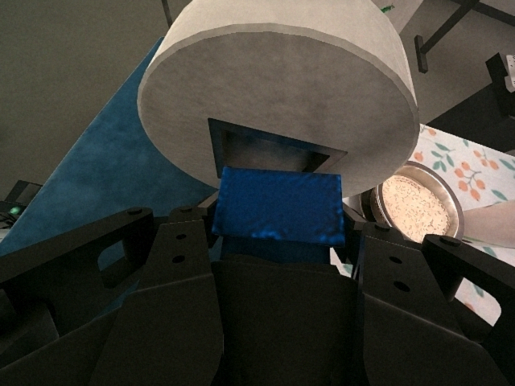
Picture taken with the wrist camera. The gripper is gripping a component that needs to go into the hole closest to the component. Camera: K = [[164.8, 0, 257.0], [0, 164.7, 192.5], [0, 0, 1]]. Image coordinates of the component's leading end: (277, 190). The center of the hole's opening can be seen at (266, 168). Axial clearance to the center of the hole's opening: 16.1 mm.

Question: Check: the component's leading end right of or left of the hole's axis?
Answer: Right
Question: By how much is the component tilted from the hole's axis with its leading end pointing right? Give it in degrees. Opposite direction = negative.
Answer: -3
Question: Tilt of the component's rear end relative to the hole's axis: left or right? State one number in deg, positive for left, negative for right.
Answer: -3
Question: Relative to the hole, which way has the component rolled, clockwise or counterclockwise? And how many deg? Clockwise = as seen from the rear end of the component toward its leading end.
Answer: Counterclockwise, 12°
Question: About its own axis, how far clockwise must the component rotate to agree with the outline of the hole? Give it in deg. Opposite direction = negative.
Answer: +12
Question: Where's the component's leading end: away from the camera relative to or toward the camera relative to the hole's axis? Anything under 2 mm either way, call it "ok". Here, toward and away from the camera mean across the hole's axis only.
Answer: ok
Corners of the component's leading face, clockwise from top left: (222, 166), (341, 174), (311, 205), (240, 199)
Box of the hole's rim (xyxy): [220, 129, 331, 191]
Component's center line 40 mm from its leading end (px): (273, 249)
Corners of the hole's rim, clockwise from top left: (220, 129), (331, 155), (291, 191), (224, 176)
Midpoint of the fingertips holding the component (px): (276, 208)
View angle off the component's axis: 70°
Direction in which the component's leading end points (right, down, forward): [0.10, -0.94, 0.32]
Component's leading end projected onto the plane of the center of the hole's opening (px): (279, 170)
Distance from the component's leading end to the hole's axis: 10.4 mm
